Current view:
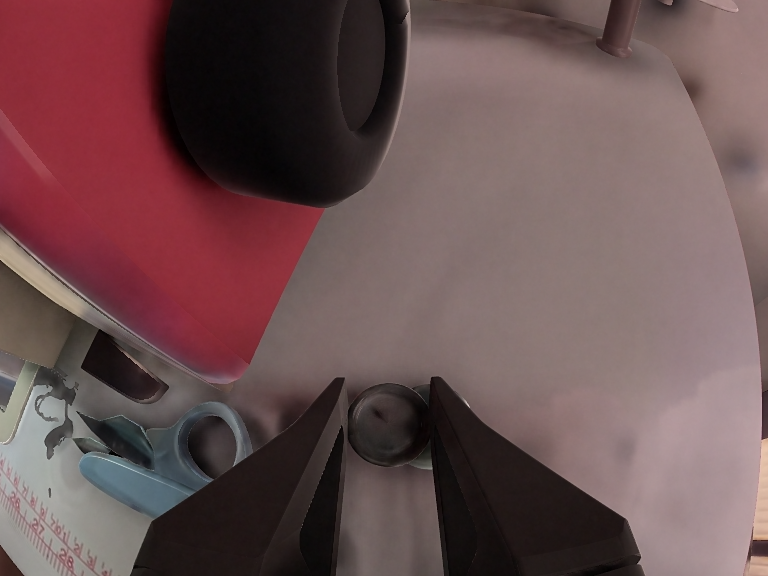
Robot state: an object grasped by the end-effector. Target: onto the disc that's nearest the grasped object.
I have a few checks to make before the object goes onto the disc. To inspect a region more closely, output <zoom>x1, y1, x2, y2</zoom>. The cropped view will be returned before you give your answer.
<zoom>280, 260, 550, 530</zoom>
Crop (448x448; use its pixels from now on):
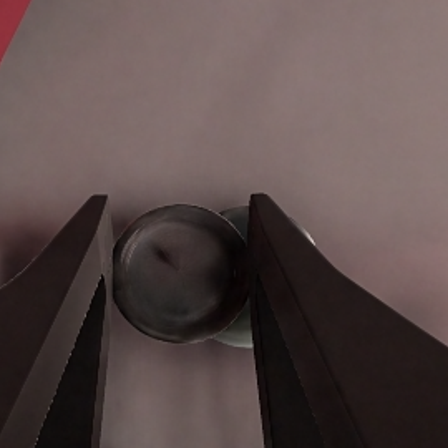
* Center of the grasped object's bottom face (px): (180, 274)
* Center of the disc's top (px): (249, 274)
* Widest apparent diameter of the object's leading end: 142 px
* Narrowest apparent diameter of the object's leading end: 137 px
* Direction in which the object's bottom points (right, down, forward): [0.02, 0.48, 0.87]

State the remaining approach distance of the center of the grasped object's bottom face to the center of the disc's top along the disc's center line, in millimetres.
Hard to tell when looking along the axis: probably 0 to 15 mm. A look from the side would help.
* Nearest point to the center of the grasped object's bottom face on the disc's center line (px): (251, 267)
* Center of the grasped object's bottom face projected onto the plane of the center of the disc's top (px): (184, 281)

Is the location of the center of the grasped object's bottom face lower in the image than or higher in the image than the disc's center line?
Lower

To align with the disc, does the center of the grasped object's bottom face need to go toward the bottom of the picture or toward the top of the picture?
Up
